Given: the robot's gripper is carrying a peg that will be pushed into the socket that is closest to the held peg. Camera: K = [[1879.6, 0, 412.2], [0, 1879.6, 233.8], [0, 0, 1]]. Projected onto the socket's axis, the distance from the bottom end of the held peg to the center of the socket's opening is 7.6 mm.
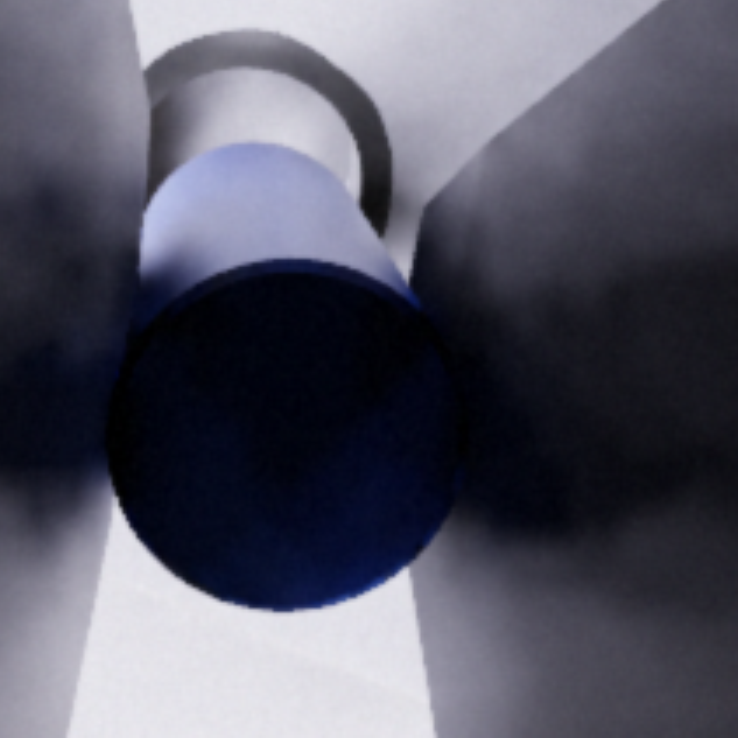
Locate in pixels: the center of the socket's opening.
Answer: [243, 184]

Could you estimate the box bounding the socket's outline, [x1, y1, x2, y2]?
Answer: [123, 69, 361, 295]

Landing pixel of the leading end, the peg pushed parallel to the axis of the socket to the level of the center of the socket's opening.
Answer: [248, 221]

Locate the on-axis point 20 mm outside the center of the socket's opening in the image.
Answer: [258, 277]

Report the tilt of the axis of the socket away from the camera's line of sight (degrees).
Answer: 17.1°

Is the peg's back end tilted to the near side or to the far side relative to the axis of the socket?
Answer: near side

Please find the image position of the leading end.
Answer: [253, 255]

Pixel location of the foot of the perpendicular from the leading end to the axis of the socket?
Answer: [248, 216]

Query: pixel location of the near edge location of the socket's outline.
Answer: [225, 68]

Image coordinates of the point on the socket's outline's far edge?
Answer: [260, 294]

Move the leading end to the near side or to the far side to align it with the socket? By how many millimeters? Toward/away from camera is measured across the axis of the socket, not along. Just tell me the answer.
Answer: near side, 2.8 mm

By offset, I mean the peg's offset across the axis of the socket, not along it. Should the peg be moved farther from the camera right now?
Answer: No

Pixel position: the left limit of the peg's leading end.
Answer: [138, 273]

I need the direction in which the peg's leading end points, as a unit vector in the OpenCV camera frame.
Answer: [-0.12, -0.15, 0.98]
